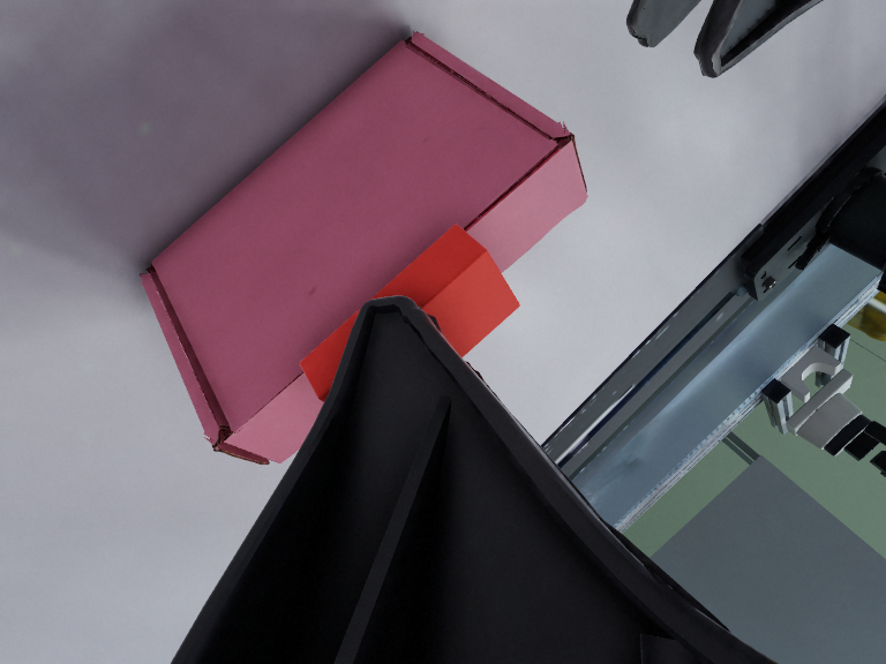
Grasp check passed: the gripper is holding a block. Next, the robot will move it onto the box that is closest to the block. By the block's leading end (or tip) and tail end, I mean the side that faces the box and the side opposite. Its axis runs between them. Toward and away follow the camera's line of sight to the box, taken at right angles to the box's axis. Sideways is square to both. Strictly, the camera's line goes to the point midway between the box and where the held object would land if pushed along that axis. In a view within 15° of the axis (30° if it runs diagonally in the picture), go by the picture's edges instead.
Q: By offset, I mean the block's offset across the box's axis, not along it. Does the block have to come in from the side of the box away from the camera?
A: No
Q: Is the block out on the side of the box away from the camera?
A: No
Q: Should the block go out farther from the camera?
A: Yes
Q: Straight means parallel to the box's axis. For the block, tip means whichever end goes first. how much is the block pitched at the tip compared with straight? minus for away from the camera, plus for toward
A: -3°
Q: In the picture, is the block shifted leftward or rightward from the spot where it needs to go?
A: It's shifted leftward.
